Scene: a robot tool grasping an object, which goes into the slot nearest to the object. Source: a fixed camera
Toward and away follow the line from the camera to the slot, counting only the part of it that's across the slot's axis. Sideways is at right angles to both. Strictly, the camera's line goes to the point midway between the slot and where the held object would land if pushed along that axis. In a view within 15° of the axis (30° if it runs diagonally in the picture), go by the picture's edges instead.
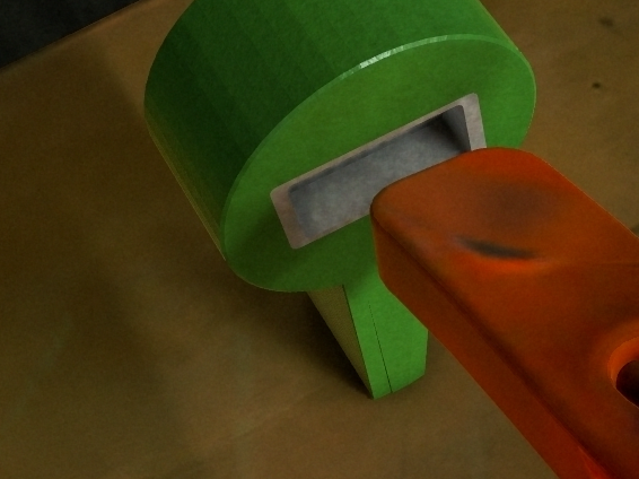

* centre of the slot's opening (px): (382, 172)
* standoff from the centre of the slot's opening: 16.3 mm
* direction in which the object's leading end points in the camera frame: [-0.46, -0.54, 0.71]
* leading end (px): (434, 196)
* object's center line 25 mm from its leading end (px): (511, 269)

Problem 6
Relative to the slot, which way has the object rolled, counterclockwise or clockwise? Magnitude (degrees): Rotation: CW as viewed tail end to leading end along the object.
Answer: 10 deg clockwise

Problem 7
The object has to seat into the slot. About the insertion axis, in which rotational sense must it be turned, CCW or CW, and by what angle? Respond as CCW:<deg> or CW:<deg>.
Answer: CCW:10

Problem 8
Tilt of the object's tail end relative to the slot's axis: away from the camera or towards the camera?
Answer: towards

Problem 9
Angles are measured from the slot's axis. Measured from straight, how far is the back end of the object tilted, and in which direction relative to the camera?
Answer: 11°, toward the camera
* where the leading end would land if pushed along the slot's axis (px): (393, 137)
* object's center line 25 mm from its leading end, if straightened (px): (503, 292)

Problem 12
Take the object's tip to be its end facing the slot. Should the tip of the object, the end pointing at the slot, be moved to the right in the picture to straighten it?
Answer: Yes

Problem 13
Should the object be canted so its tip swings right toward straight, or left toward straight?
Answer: Right

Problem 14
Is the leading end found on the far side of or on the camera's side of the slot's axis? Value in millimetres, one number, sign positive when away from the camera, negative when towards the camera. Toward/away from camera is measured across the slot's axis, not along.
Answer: -8.7

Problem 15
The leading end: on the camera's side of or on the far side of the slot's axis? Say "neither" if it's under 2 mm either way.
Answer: camera's side
